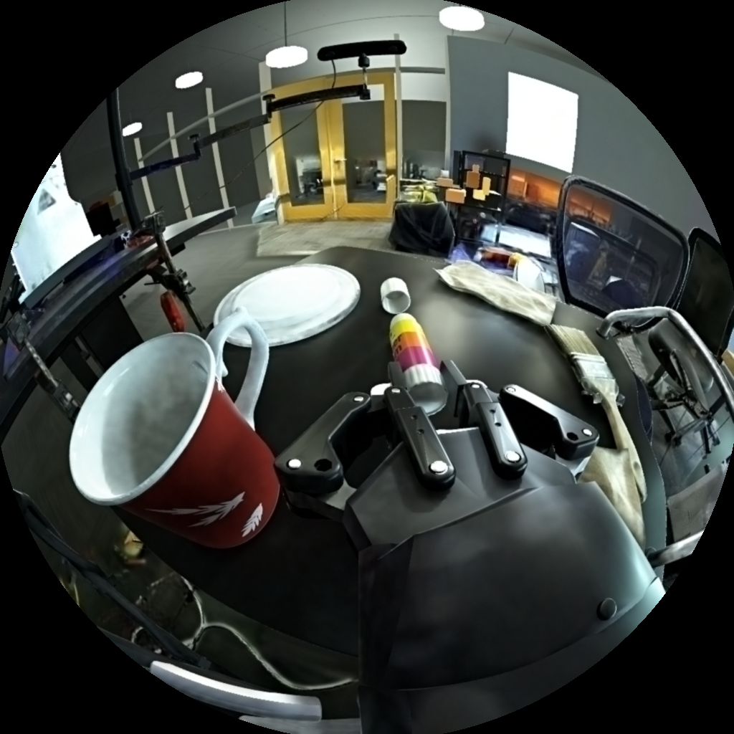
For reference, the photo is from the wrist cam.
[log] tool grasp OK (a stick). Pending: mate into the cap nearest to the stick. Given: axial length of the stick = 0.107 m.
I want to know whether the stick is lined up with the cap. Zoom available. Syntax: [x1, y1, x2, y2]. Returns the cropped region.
[280, 250, 470, 440]
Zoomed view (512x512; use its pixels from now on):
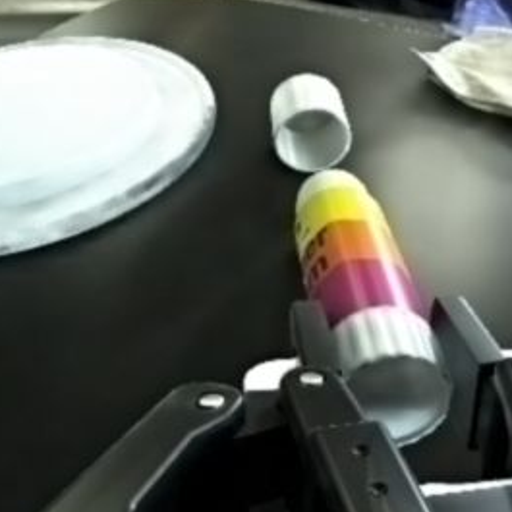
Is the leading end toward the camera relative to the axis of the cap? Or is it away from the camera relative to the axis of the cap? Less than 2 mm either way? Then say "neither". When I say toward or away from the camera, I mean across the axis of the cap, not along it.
Away
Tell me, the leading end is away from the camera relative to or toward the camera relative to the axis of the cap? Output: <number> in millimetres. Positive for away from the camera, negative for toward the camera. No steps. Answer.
+3.3
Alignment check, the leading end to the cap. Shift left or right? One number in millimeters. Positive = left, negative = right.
+2.3
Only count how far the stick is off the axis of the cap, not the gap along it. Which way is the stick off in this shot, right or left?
It's off to the right.
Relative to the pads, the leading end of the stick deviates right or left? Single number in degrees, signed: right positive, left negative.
0
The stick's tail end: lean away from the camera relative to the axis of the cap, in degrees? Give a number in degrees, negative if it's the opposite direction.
-10
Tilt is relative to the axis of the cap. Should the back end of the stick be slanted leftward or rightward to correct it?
It should be slanted leftward.
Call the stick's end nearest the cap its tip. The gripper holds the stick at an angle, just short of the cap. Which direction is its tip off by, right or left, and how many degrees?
Left, 3 degrees
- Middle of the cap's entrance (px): [312, 140]
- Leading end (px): [330, 199]
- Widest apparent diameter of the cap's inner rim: 72 px
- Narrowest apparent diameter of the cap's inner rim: 60 px
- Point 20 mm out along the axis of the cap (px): [318, 168]
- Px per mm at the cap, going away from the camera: 2.1
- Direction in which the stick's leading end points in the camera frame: [-0.02, -0.57, 0.82]
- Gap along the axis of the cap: 36.3 mm
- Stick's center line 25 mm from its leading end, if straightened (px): [339, 244]
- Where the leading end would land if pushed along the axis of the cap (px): [319, 145]
